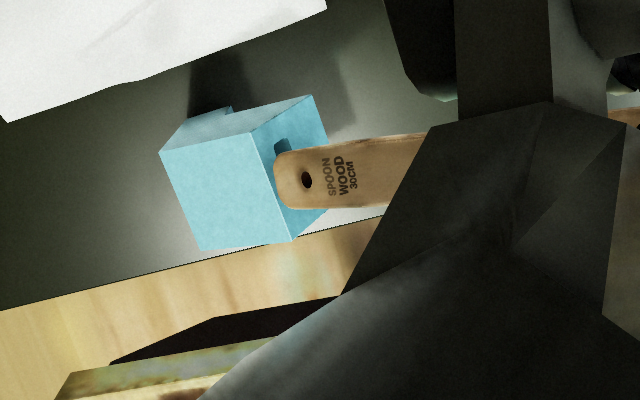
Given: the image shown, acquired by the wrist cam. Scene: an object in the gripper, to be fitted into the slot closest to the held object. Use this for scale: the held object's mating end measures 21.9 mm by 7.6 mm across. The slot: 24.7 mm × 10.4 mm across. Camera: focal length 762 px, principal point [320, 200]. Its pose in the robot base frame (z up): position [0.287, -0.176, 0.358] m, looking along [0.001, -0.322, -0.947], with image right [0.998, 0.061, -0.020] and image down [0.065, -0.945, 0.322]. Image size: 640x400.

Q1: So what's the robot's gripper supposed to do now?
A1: Tilt the object's tail end 17° further from the camera, pivoting on its leading end. Roll it 14° anticlockwise, as seen from its tail end. Move the object 3.5 mm toward the top of the picture and 9.3 mm further from the camera. Then slide it straight in.
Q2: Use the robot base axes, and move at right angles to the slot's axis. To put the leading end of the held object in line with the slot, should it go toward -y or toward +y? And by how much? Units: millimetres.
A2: 2.4 mm +y
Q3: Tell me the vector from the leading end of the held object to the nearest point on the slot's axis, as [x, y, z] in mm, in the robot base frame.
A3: [4.5, 2.4, -8.5]
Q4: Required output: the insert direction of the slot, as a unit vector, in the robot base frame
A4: [-0.79, -0.35, -0.51]
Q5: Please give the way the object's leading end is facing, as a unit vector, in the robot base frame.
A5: [-0.59, -0.33, -0.74]
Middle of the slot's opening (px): [290, 169]
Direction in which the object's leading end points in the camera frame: [-0.59, 0.03, 0.81]
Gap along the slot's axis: 2.1 mm
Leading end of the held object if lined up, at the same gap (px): [294, 169]
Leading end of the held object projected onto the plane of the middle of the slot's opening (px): [277, 181]
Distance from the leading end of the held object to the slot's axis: 9.9 mm
